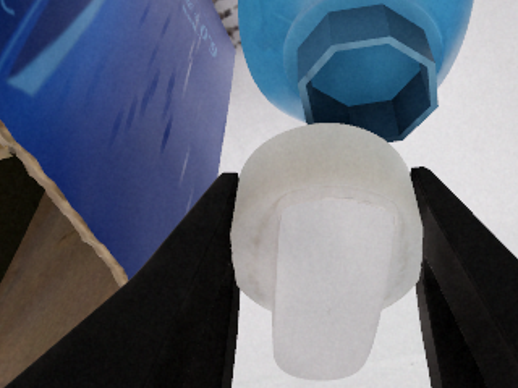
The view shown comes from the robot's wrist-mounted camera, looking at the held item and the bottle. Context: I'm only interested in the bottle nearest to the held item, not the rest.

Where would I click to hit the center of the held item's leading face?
[324, 192]
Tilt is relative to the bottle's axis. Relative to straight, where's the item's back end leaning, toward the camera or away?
It's leaning toward the camera.
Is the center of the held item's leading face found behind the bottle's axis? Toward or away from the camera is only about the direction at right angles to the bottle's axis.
yes
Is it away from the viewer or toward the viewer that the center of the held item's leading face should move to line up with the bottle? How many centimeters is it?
toward, 1.38 cm
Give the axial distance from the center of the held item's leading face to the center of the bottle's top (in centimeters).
0.90 cm
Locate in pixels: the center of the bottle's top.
[369, 95]
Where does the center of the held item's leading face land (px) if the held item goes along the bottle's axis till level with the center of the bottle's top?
[322, 155]
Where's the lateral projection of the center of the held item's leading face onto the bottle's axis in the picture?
[375, 130]
